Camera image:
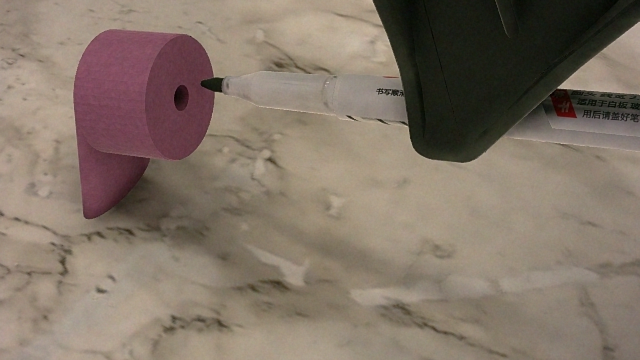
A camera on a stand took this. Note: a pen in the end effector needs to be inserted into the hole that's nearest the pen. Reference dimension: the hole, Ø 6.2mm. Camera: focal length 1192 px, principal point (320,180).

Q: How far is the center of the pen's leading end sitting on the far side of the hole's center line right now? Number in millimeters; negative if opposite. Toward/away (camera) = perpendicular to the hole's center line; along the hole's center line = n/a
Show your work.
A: Leading end at (200,83), hole at (181,97)
Gap along the axis ≈ 6.2 mm
Pushed straight in, it lands at (178,81)
Its miss has a component of 4.3 px toward the camera
Scale that way ≈ 2.38 px/mm
Offset = 4.3 / 2.38 = 1.8 mm
Final answer: -1.8

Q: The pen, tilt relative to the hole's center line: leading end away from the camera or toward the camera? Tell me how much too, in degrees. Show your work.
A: Leading end at (200,83)
50 mm back along its center line: (399,101)
If it were straight, that would be at (399,101)
The difference has a component of 0.3 px toward the camera
At about 1.85 px/mm, that's 0.3 / 1.85 = 0.2 mm
Its tail end leans asin(0.2 / 50) = 0° that way
Final answer: 0 degrees
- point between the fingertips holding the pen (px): (508,132)
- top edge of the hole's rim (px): (182,84)
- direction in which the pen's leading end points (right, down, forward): [-0.89, -0.11, 0.45]
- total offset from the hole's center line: 4.2 mm
